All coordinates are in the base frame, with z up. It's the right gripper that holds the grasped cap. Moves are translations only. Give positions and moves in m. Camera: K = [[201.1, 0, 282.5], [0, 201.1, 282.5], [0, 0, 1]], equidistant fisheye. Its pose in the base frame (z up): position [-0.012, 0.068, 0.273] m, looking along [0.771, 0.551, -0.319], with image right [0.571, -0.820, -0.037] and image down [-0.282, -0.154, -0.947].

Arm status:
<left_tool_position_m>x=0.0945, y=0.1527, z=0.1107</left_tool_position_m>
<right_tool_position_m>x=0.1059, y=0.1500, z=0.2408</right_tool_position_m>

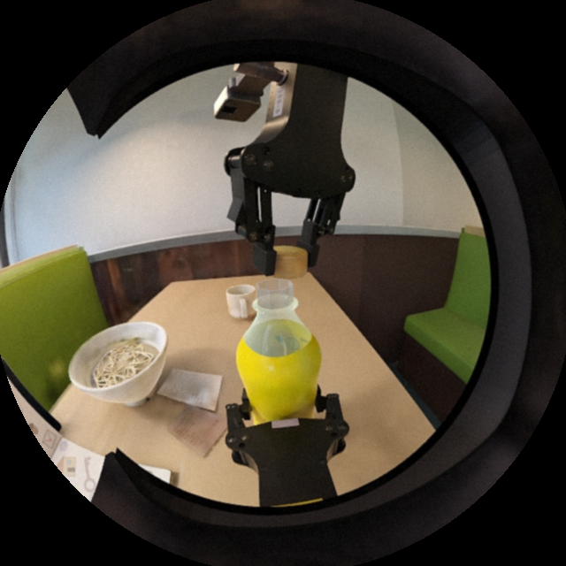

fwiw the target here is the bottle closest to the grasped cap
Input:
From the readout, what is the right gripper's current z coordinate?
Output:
0.2408
